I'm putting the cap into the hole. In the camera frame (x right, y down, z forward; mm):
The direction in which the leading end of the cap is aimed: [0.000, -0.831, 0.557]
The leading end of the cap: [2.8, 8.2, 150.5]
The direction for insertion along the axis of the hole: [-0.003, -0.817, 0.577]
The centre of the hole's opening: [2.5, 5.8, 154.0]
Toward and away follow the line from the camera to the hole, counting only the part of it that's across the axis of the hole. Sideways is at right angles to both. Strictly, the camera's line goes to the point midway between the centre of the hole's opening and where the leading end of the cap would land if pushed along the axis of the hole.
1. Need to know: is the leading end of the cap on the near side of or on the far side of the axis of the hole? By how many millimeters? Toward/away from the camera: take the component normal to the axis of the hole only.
1.5 mm to the near side
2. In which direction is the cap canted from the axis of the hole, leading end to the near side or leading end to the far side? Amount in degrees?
1.4° to the near side
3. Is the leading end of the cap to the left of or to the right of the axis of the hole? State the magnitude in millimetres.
0.3 mm right
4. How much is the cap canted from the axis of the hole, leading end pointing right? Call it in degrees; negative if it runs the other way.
0.2
